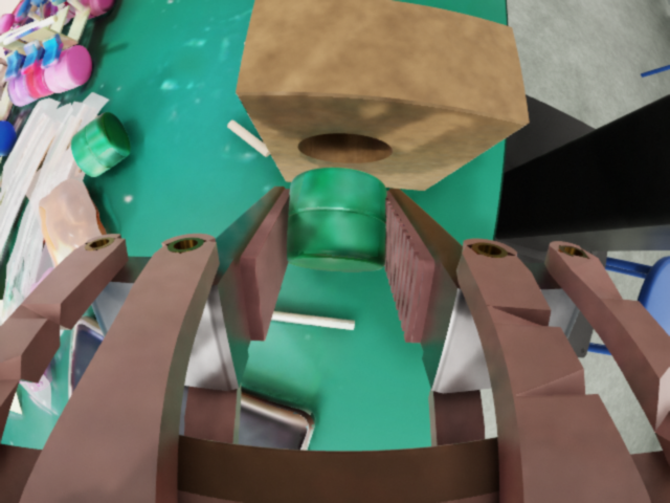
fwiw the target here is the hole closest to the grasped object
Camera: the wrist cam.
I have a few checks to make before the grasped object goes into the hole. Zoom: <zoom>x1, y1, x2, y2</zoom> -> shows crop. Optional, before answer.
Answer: <zoom>180, 70, 450, 340</zoom>
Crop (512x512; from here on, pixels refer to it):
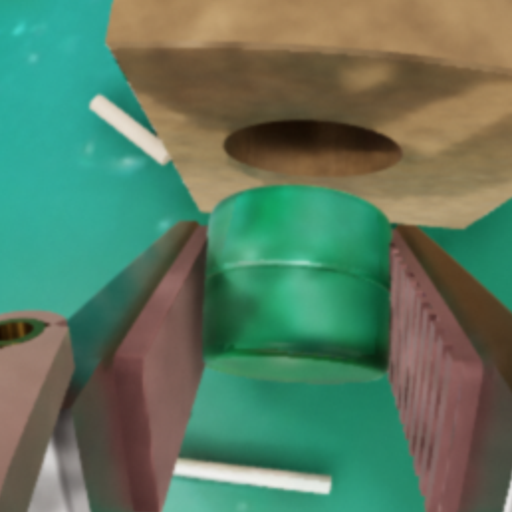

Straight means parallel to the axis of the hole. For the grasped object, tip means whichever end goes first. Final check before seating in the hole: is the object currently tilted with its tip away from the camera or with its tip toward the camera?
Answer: It is tilted with its tip 10° away from the camera.

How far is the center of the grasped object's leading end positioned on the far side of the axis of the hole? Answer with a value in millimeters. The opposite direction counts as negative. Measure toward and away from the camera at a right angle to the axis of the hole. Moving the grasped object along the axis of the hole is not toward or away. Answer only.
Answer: -5.6

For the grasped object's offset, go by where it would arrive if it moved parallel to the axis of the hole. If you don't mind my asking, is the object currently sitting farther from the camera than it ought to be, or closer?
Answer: closer

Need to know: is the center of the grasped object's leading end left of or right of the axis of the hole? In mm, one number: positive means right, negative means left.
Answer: -1.5

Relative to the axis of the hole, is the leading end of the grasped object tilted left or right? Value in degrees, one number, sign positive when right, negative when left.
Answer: +1

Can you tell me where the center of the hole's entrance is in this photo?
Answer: [312, 152]

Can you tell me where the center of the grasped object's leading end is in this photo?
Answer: [301, 220]

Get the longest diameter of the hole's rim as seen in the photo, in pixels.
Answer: 180

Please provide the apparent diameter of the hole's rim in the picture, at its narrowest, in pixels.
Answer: 56

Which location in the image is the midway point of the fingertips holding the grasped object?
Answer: [296, 278]

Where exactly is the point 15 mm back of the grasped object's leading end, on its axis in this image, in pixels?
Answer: [295, 303]

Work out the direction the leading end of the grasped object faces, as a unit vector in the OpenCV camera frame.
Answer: [0.07, -0.98, 0.19]

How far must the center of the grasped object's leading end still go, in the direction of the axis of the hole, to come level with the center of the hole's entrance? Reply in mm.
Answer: 14.5 mm

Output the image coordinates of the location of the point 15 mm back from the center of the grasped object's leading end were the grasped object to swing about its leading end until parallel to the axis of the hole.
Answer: [296, 306]

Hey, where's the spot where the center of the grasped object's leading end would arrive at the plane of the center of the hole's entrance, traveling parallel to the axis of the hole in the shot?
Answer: [305, 141]
